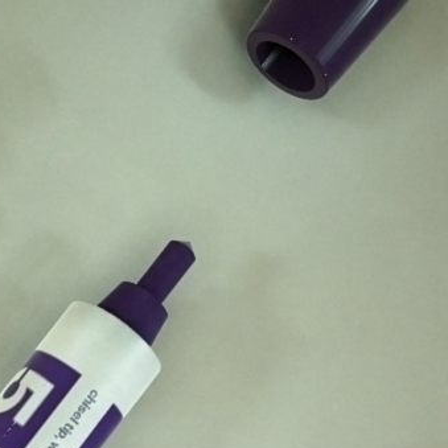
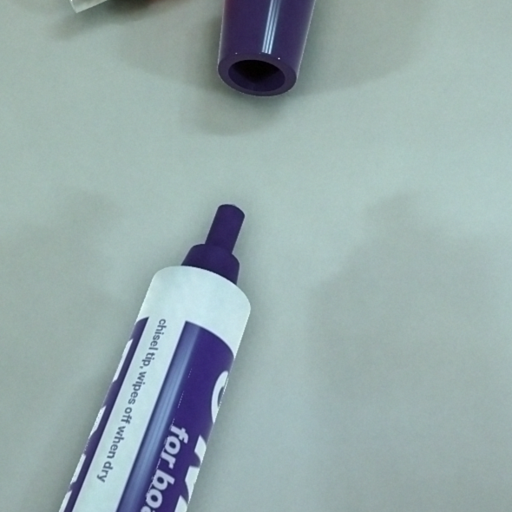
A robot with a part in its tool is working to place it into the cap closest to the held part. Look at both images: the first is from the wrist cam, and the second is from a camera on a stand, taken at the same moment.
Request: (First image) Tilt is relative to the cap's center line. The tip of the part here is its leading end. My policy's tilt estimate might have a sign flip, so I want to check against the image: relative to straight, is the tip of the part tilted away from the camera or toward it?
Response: The tip is tilted away from the camera.

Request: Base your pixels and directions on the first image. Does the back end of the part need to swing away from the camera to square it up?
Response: Yes

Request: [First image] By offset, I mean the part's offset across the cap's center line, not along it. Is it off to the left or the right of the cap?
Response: right

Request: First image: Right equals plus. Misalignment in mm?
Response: 4.8 mm

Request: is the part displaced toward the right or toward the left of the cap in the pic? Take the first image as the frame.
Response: toward the right

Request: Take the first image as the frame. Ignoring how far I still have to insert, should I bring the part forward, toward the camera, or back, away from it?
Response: I should bring it back.

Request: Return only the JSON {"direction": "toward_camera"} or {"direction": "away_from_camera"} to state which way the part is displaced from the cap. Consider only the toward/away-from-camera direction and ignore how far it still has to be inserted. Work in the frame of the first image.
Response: {"direction": "toward_camera"}

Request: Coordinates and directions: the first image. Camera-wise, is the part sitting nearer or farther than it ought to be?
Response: nearer
